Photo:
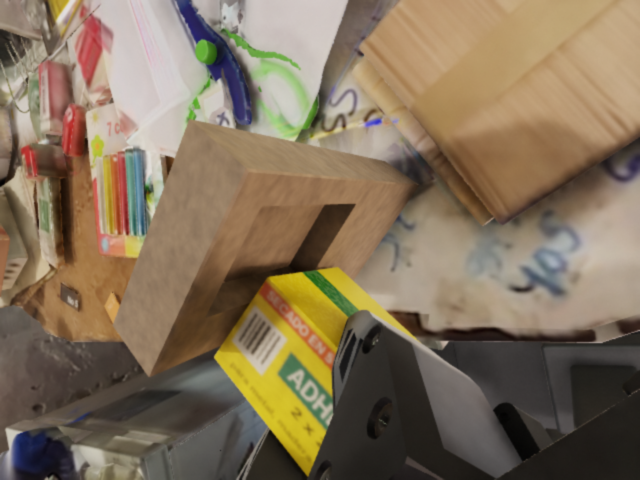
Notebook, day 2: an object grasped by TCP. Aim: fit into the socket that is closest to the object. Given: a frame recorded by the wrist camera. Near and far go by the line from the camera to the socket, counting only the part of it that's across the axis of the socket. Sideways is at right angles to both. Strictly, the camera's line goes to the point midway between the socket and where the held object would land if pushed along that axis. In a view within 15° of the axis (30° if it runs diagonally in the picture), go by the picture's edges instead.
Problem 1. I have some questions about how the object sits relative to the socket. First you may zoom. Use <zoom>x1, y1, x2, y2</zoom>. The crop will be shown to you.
<zoom>160, 160, 450, 450</zoom>
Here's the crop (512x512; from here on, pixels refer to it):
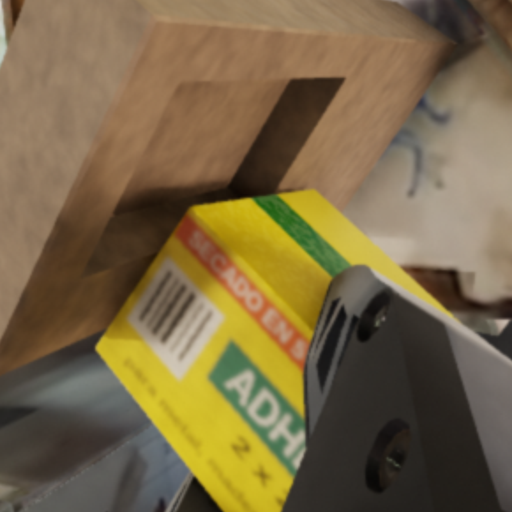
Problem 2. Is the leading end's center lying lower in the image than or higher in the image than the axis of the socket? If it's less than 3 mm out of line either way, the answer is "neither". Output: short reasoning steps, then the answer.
Leading end at (214, 257), socket at (228, 166)
Gap along the axis ≈ 1.0 mm
Pushed straight in, it lands at (211, 254)
Its miss has a component of 74.3 px toward the bottom of the picture
Scale that way ≈ 4.5 px/mm
Offset = 74.3 / 4.5 = 16.5 mm
Final answer: Lower
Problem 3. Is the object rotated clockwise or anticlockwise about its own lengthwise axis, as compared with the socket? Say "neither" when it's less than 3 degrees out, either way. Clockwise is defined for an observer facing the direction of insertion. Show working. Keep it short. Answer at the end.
Across its leading end, its midline runs from (173, 318) to (258, 192)
Matched to the socket, that would run from (179, 315) to (252, 193)
So it's rolled about 7° clockwise
Final answer: Clockwise
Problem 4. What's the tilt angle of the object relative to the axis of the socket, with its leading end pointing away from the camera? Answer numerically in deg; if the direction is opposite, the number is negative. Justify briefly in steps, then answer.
Leading end at (214, 257)
20 mm back along its center line: (271, 315)
If it were straight, that would be at (270, 316)
The difference has a component of 0.3 px nearer to the camera
At about 0.95 px/mm, that's 0.3 / 0.95 = 0.3 mm
Its rear end leans asin(0.3 / 20) = 1° that way, so its leading end points further from the camera
Final answer: 1
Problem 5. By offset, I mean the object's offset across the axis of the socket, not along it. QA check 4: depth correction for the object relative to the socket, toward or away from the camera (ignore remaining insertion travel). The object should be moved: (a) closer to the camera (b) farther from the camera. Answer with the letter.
a
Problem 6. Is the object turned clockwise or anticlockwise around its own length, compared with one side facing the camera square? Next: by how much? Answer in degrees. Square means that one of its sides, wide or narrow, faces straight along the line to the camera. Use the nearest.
30 degrees anticlockwise
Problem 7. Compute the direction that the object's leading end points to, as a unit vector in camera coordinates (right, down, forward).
[-0.70, -0.60, 0.38]
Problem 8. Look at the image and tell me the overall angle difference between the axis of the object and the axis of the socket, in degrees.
1
